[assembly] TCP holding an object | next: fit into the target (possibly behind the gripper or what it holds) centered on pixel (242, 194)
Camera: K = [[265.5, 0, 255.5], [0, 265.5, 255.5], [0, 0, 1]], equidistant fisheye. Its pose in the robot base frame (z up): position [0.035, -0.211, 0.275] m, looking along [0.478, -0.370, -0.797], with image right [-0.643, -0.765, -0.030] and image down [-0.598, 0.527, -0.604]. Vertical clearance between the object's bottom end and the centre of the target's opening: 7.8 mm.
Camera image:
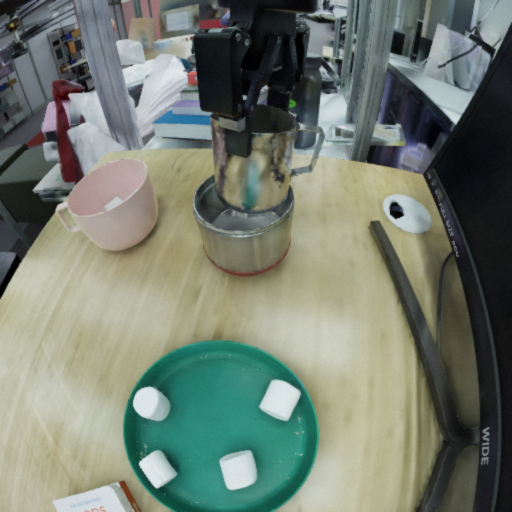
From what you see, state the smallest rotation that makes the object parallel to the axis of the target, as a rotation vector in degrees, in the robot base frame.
[-5, 5, 0]

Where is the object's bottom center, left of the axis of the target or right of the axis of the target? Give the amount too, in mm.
9.9 mm right

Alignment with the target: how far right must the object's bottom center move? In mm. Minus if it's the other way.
-9.9

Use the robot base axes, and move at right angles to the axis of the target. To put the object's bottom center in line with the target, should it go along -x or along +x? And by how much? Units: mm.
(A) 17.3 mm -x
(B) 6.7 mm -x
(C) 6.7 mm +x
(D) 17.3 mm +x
C

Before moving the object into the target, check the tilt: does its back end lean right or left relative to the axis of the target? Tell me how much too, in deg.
7° right

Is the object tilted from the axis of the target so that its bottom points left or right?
Left
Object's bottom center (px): (251, 188)
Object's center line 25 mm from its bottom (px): (253, 170)
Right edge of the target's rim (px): (291, 191)
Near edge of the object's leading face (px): (253, 214)
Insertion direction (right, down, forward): [0.03, 0.60, 0.80]
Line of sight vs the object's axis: 51°
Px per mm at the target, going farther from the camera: 0.6
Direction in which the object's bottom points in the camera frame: [-0.09, 0.59, 0.80]
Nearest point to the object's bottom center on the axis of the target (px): (242, 188)
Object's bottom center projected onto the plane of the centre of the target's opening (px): (251, 194)
